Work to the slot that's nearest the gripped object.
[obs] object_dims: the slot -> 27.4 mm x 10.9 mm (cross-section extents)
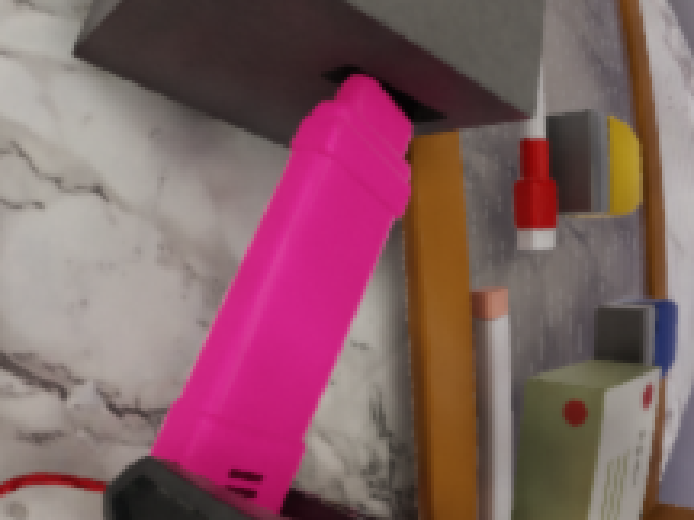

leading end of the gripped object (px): [383, 98]
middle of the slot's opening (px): [385, 97]
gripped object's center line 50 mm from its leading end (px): [279, 341]
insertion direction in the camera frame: [0.21, -0.92, 0.32]
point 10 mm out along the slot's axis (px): [375, 143]
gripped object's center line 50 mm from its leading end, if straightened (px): [327, 356]
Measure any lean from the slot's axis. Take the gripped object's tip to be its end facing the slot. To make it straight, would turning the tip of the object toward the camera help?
Yes
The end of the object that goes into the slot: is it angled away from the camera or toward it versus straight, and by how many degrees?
Away from the camera, 7°
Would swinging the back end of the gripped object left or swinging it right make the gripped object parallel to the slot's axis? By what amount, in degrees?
right, 10 degrees
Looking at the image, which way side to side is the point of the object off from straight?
Right
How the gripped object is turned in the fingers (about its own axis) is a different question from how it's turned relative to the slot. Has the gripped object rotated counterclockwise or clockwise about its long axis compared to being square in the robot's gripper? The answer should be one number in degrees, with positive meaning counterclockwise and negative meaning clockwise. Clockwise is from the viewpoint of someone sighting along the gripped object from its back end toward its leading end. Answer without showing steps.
2
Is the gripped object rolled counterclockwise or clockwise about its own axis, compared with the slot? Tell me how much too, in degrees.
clockwise, 13 degrees
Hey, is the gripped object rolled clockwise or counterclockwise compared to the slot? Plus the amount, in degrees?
clockwise, 13 degrees
